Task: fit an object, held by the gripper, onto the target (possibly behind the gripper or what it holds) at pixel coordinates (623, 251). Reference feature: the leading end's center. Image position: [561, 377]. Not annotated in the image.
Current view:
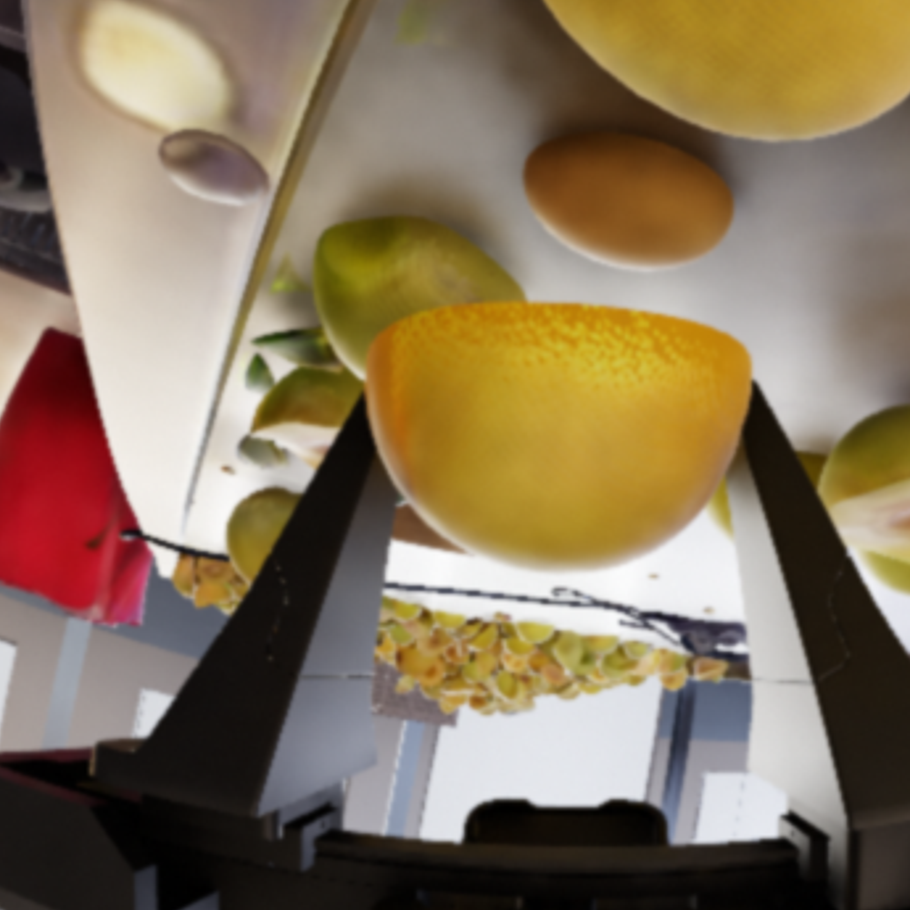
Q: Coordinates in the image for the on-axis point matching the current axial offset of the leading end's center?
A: [609, 359]
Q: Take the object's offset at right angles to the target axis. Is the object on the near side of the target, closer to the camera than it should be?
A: No
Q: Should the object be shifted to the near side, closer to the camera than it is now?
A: Yes
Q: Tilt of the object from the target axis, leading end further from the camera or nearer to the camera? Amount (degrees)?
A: Nearer, 1°
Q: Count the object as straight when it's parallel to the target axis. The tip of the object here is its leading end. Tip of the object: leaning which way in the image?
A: Left
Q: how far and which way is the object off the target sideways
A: 7.3 mm left
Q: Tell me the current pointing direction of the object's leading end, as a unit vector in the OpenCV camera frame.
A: [0.04, -0.91, 0.41]
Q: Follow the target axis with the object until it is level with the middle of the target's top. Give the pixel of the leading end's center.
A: [577, 274]
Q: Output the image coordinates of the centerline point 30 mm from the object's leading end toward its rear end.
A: [555, 553]
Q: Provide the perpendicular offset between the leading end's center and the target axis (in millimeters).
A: 12.3 mm
